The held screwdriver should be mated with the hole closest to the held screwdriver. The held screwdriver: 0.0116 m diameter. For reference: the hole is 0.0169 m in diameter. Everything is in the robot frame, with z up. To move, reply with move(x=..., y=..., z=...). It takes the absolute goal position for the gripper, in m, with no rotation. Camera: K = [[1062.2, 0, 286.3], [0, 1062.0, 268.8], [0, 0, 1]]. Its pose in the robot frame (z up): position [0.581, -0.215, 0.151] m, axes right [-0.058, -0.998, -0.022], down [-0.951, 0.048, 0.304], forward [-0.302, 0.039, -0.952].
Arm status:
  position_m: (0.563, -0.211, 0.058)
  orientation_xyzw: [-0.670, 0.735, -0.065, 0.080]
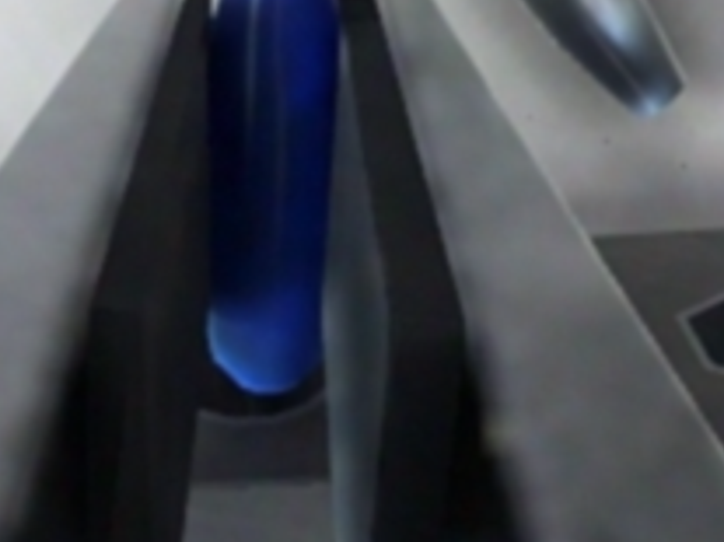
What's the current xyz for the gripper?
(0.563, -0.211, 0.058)
